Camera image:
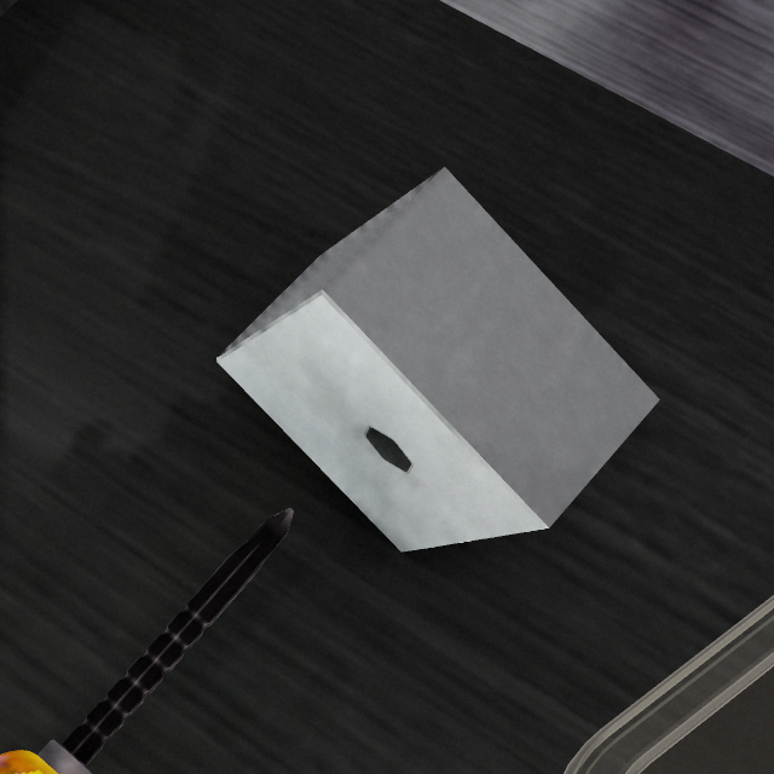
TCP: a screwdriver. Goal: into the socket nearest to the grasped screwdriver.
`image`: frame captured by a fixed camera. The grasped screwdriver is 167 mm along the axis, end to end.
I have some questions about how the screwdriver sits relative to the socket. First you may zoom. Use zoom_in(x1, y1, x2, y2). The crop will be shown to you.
zoom_in(130, 374, 530, 774)
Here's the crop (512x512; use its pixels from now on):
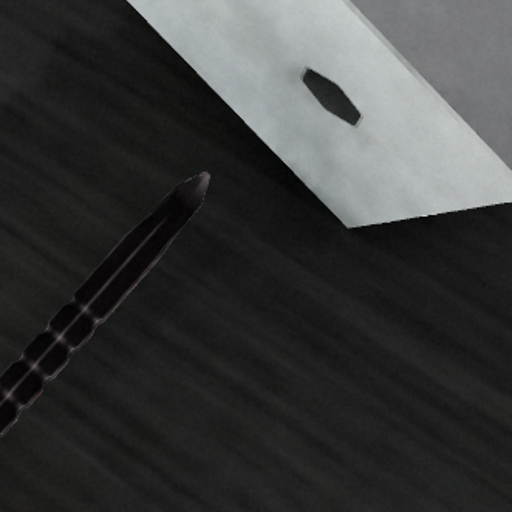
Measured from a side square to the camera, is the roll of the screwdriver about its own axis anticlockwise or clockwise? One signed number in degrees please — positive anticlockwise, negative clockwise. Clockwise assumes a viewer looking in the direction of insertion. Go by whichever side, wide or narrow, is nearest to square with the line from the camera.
-9
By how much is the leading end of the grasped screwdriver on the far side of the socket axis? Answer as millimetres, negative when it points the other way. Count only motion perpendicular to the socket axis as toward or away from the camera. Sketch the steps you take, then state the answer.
Leading end at (207, 173), socket at (331, 97)
Gap along the axis ≈ 22.6 mm
Pushed straight in, it lands at (312, 62)
Its miss has a component of 12.8 px nearer to the camera
Scale that way ≈ 2.24 px/mm
Offset = 12.8 / 2.24 = 5.7 mm
Answer: -5.7
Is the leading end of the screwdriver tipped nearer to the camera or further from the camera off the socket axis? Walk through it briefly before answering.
If it were straight, the screwdriver would be seen about 75° from end-on
It's seen about 79° from end-on
Its tail end leans 79 - 75 = 4° further from the camera, so its leading end points nearer to the camera
Answer: Nearer
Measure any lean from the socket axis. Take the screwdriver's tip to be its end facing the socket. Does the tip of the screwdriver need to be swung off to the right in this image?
Yes.
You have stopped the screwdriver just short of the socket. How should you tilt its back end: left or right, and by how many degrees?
Left, 2°
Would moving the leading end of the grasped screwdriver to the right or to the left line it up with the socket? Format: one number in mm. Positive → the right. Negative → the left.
5.4
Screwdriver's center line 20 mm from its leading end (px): (112, 281)
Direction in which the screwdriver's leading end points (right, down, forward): [0.64, -0.72, 0.28]
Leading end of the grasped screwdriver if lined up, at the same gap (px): (228, 207)
